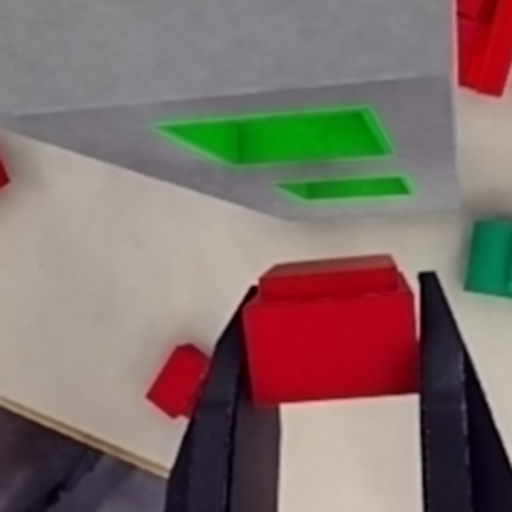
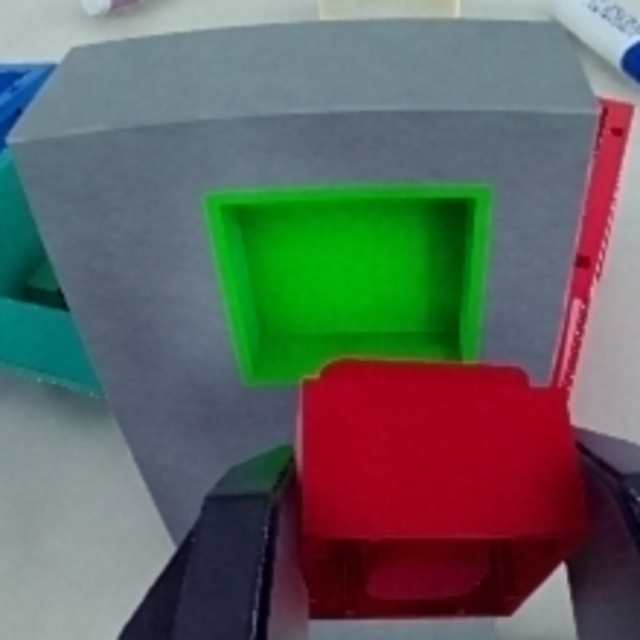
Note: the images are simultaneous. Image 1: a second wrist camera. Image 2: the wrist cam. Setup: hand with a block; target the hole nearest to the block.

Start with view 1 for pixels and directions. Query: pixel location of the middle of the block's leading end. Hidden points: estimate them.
(329, 264)

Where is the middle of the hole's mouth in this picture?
(287, 142)

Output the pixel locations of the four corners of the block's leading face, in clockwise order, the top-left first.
(254, 279), (274, 262), (391, 252), (399, 266)

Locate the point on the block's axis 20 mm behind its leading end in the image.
(338, 359)

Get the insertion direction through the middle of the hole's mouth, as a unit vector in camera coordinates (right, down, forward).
[-0.02, -1.00, -0.02]

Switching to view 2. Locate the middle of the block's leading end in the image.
(412, 416)

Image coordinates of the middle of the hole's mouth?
(352, 294)

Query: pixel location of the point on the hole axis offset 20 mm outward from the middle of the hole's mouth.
(349, 391)

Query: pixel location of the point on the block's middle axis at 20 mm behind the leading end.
(423, 557)

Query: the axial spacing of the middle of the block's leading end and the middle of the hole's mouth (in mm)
25.3 mm

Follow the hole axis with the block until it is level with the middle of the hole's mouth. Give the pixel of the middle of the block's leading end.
(407, 290)

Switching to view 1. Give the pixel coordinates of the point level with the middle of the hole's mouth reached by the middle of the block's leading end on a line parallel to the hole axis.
(327, 138)

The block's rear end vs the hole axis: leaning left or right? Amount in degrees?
Right, 5°

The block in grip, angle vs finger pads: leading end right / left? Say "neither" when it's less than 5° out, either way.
neither

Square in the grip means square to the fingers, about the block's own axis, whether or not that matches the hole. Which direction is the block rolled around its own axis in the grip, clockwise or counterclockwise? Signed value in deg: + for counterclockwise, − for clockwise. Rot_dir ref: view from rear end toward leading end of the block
-10

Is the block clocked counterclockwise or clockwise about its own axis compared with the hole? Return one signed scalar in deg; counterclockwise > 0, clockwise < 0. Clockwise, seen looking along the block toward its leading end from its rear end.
-9

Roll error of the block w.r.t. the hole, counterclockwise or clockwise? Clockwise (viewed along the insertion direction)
Clockwise

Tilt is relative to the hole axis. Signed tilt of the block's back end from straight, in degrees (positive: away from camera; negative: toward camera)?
+8°

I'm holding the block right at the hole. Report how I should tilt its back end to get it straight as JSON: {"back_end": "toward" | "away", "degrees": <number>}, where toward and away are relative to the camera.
{"back_end": "toward", "degrees": 8}

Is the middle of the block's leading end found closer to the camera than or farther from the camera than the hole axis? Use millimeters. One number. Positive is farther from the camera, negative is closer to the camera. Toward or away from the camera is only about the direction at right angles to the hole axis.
-2.8

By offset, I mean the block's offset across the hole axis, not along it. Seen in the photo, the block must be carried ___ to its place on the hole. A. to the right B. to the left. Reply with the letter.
B

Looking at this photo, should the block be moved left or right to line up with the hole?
It should be moved left.

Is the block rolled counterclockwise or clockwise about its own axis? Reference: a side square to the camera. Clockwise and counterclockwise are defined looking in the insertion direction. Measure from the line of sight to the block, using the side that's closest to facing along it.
Counterclockwise

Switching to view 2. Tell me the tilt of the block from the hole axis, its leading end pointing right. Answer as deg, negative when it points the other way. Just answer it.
-3

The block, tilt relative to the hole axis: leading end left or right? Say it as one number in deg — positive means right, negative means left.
-3

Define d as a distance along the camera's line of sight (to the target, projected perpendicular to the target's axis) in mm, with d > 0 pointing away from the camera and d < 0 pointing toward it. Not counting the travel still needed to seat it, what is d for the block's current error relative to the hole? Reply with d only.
-1.0

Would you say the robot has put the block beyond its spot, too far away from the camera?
No
